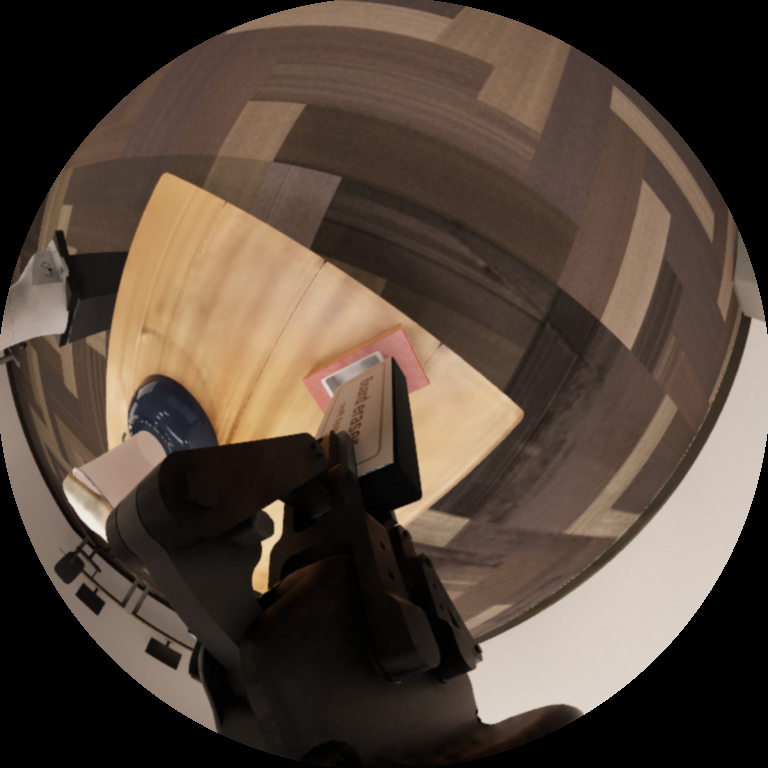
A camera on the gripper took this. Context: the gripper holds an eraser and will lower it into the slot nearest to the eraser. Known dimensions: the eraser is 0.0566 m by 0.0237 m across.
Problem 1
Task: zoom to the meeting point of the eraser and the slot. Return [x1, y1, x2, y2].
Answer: [240, 310, 440, 510]
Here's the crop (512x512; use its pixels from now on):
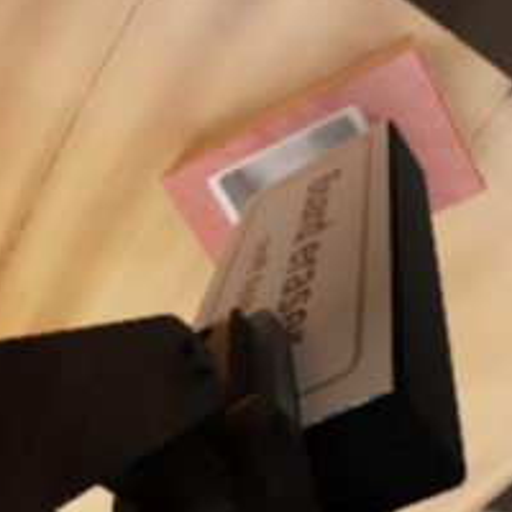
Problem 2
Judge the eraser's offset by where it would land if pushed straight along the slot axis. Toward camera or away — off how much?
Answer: 11.6 mm toward the camera.
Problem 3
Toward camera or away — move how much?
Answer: 11.6 mm away from the camera.
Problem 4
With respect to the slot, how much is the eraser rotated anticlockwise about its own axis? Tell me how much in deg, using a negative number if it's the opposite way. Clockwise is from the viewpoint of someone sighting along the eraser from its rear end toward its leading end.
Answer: 4
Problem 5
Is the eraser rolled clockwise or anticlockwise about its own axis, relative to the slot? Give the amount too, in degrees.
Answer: 4° anticlockwise
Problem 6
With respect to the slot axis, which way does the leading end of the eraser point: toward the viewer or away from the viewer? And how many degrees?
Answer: 1° toward
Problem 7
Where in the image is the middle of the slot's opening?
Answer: (295, 173)
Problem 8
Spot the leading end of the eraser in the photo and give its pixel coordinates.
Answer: (334, 185)
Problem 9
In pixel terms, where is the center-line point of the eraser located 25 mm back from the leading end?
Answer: (329, 217)
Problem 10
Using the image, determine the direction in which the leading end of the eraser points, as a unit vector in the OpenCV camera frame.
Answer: [0.02, -0.38, 0.92]
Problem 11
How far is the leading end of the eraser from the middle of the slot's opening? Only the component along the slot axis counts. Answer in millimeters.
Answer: Hard to tell at this size: probably 18 to 45 mm. A closer look would settle it.
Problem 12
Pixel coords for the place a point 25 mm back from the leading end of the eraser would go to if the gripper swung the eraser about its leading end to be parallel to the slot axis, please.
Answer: (328, 215)
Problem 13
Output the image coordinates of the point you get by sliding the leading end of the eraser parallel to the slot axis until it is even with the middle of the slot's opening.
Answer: (340, 156)
